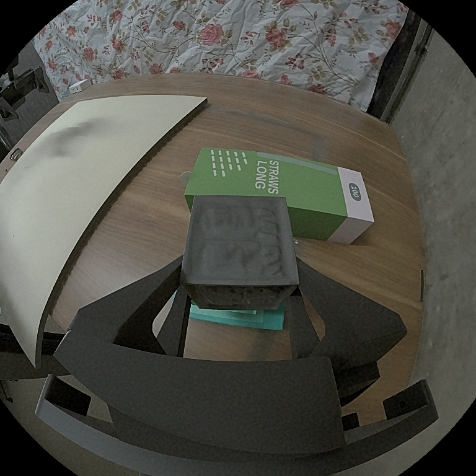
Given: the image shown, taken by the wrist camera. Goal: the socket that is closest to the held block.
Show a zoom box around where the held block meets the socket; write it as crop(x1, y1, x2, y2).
crop(150, 190, 300, 340)
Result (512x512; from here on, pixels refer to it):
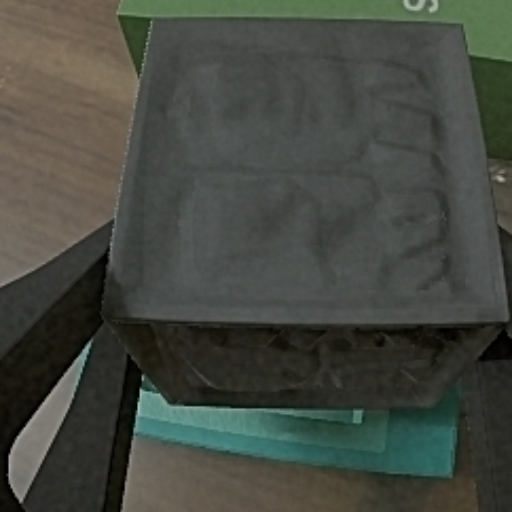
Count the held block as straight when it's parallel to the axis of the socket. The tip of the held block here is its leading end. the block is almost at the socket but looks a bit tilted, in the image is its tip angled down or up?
its tip is angled down.
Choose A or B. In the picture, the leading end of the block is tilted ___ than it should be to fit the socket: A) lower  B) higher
A
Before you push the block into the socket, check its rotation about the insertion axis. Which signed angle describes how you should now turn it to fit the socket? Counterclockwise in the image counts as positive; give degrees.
-7.2°
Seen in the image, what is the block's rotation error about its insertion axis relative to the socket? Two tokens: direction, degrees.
anticlockwise 7.2
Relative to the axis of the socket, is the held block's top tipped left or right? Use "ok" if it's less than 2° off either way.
ok
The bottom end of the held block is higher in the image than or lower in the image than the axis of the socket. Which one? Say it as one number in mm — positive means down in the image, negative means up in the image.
2.7
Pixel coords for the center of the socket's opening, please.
(266, 302)
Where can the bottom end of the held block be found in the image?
(301, 287)
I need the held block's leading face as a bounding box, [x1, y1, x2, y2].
[167, 178, 433, 408]
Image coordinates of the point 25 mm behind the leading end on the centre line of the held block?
(303, 235)
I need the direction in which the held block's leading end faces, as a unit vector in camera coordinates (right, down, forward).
[-0.01, 0.54, 0.84]
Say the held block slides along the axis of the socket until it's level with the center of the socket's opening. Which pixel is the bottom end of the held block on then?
(300, 313)
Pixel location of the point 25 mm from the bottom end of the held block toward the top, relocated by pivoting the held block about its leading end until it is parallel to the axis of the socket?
(303, 251)
